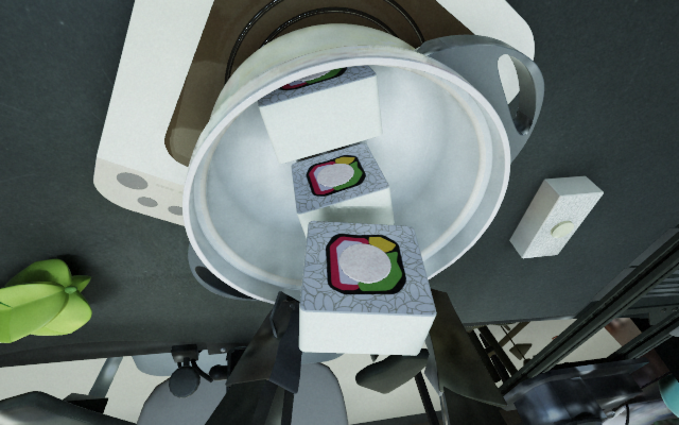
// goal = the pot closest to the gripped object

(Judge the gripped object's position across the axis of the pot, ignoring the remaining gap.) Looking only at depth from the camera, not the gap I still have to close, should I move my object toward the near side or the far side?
Toward the near side.

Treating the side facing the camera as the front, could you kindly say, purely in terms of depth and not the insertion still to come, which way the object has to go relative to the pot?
Toward the front

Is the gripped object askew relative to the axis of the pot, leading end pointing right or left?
Right

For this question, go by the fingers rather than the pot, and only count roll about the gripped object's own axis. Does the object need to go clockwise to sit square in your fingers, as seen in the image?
No

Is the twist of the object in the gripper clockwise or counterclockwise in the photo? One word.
clockwise

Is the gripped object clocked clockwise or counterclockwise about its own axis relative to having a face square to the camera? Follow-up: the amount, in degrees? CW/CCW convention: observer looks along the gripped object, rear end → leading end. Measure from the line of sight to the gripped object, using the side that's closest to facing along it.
10 deg clockwise

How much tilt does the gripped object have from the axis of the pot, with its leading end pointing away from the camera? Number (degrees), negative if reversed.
+6
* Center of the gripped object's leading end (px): (358, 244)
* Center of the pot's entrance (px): (355, 220)
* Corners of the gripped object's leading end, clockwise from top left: (308, 219), (413, 225), (402, 266), (307, 261)
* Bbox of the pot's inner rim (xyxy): [190, 66, 504, 306]
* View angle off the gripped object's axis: 45 deg
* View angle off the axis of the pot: 46 deg
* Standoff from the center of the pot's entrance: 4.6 mm
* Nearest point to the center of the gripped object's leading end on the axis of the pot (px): (357, 230)
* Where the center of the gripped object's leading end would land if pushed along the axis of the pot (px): (355, 235)
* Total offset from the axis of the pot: 7.7 mm
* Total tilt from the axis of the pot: 10 deg
